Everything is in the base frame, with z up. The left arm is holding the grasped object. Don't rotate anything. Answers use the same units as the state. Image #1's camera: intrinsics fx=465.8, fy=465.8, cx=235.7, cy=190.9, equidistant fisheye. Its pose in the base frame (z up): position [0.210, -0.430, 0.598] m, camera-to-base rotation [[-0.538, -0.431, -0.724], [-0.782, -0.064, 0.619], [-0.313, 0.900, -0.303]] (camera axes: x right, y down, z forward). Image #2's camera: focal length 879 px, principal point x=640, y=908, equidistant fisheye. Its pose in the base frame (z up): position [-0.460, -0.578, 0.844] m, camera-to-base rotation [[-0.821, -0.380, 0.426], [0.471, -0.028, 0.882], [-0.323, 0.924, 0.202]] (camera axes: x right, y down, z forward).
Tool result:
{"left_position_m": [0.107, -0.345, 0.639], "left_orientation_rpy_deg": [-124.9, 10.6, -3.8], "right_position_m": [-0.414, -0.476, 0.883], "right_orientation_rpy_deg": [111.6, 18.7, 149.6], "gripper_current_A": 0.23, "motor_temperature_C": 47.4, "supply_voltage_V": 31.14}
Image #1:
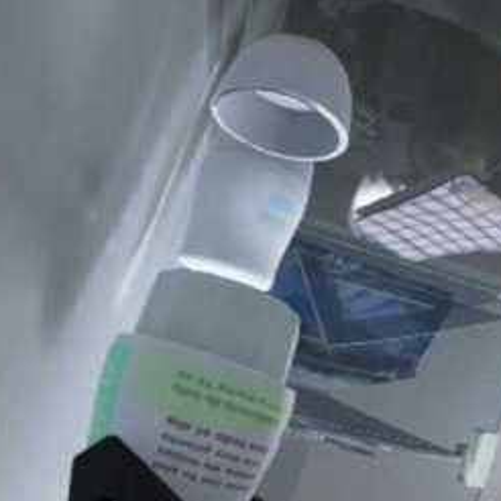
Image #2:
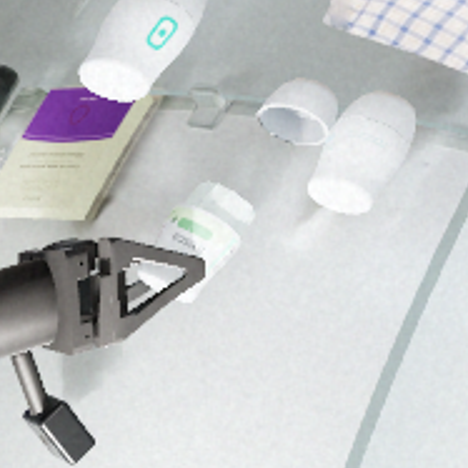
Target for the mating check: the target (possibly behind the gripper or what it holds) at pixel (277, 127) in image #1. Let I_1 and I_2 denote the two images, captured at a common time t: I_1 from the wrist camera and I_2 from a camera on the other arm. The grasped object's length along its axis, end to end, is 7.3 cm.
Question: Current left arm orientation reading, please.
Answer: [-124.9, 10.6, -3.8]
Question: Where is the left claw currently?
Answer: [0.107, -0.345, 0.639]
